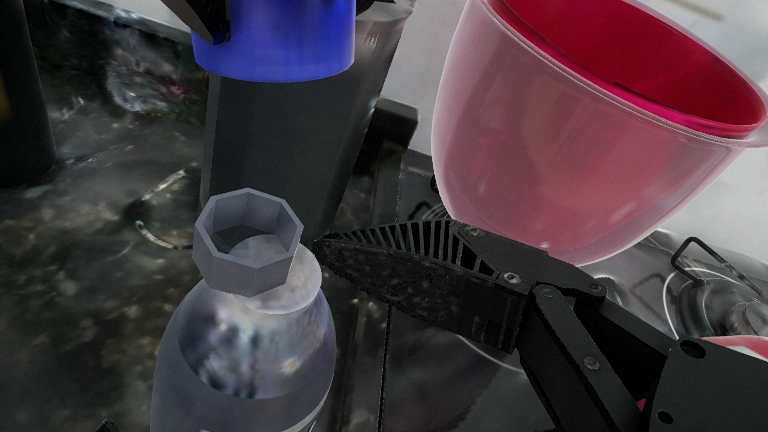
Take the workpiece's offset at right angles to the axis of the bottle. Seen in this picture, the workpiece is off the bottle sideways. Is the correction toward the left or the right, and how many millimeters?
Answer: Toward the right, 2 mm
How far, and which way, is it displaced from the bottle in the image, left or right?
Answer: 2 mm left
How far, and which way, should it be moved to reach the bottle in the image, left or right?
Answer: 2 mm right
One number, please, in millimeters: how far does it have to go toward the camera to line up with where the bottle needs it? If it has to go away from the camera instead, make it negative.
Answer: +10 mm
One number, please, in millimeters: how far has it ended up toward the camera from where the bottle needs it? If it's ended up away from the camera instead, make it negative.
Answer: -10 mm
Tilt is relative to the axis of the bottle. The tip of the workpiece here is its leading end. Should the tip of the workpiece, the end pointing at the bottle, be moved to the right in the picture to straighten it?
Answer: No
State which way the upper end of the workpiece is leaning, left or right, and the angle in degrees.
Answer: Left, 14 degrees
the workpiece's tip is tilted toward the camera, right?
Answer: yes
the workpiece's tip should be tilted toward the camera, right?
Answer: no
